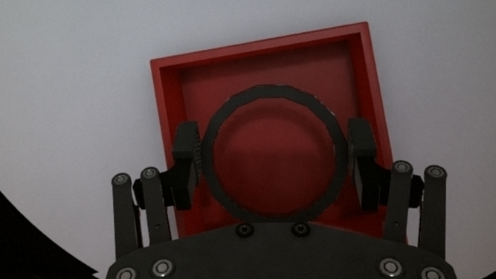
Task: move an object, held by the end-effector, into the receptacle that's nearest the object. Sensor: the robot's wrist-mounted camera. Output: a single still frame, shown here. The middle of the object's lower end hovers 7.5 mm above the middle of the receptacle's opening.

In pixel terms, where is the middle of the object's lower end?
(273, 154)
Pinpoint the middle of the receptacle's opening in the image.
(274, 151)
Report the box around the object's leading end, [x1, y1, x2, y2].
[202, 83, 346, 223]
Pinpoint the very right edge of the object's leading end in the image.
(347, 156)
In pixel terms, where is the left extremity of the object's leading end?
(201, 153)
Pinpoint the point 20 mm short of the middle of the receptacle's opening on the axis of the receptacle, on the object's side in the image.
(273, 159)
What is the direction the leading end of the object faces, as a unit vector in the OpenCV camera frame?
[0.12, -0.08, 0.99]
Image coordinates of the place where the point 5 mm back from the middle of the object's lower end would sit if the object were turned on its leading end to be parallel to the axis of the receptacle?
(273, 156)
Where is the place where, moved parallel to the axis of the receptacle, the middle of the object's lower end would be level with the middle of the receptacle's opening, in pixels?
(273, 151)
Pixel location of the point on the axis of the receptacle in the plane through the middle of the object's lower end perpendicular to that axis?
(274, 153)
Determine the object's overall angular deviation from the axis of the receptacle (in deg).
6
